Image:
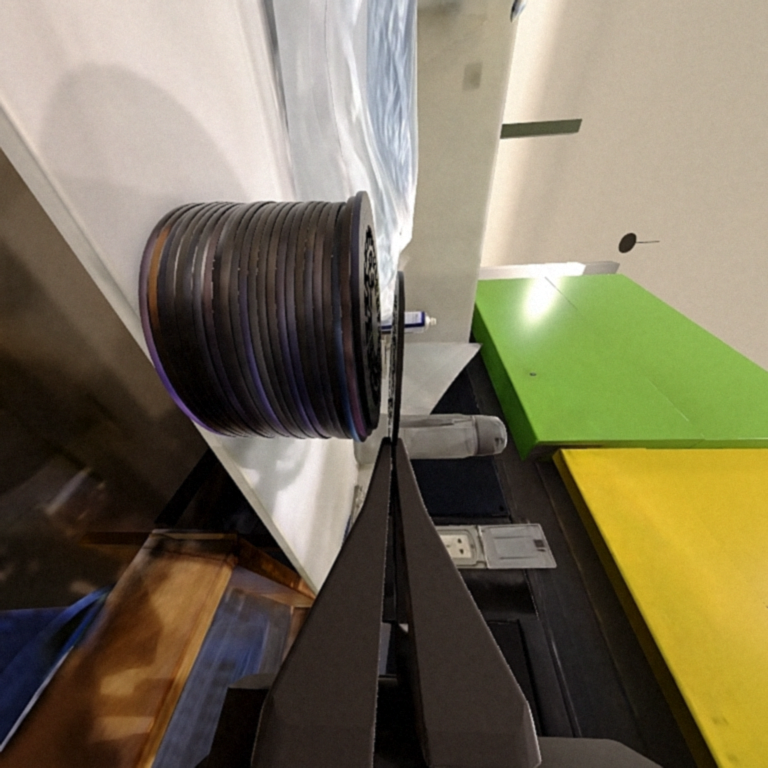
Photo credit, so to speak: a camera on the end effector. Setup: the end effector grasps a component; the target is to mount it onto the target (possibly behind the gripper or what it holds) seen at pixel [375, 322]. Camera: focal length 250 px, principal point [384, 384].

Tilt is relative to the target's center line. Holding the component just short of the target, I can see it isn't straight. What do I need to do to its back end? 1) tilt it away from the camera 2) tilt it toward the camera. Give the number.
2
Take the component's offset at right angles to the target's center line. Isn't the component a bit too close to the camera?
No
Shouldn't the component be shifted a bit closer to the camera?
Yes
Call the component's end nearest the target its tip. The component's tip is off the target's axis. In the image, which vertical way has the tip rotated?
Up
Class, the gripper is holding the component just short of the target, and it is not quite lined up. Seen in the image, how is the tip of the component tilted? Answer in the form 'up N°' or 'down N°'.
up 4°
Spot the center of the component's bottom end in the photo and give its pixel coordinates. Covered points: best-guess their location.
[391, 369]
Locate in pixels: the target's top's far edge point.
[381, 330]
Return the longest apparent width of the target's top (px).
239
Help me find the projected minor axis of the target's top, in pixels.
20
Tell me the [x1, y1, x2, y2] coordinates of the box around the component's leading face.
[387, 270, 398, 463]
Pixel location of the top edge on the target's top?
[371, 207]
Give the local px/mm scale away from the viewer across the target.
0.3
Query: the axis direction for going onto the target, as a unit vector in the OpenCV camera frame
[-1.00, 0.02, 0.05]
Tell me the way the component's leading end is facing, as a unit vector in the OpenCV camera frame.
[-1.00, -0.05, -0.01]
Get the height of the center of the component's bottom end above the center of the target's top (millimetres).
6.9
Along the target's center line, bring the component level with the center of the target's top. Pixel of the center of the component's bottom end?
[379, 369]
